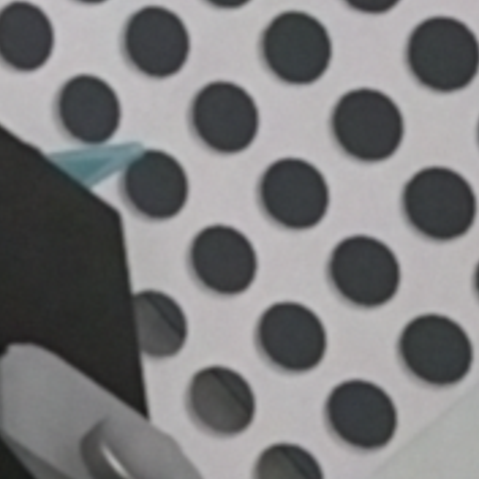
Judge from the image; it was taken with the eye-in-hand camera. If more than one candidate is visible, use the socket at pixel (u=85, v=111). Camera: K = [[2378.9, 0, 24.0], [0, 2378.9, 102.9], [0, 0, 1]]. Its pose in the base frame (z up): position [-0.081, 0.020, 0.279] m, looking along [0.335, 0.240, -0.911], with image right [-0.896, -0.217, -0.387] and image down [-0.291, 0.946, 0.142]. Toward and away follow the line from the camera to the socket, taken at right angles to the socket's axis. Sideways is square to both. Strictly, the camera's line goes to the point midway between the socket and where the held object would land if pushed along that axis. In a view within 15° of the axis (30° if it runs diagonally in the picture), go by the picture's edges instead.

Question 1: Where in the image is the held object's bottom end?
(138, 149)
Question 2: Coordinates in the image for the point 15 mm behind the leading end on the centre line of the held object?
(86, 167)
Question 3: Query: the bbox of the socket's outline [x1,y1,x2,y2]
[51, 74, 120, 147]
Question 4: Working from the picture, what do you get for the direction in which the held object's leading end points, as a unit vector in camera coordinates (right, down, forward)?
[0.37, -0.10, 0.92]
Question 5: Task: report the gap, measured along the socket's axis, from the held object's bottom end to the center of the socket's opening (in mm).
3 mm
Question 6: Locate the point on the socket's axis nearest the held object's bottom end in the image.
(76, 114)
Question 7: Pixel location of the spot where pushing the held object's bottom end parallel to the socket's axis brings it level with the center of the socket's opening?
(146, 145)
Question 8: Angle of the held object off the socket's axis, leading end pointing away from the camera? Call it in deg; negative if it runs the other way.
+2
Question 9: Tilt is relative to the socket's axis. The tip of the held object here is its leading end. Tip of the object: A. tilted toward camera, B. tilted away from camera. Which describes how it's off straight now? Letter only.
B
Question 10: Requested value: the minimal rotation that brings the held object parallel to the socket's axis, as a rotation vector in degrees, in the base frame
[-3, 0, 0]
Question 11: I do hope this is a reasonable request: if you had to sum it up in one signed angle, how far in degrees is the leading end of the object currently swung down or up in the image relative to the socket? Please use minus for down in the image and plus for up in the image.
-2°
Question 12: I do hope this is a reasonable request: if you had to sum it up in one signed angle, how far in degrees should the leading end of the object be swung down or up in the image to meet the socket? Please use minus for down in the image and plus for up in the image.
+2°
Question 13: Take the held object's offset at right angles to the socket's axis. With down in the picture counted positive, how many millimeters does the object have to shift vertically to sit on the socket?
-6 mm
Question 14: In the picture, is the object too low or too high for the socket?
It's too low in the picture.
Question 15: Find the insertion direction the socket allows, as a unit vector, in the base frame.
[0.00, 0.00, -1.00]
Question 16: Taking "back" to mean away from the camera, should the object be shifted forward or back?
back
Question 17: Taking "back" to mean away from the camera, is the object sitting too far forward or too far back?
too far forward
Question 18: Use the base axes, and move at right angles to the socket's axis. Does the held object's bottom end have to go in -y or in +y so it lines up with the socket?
-y
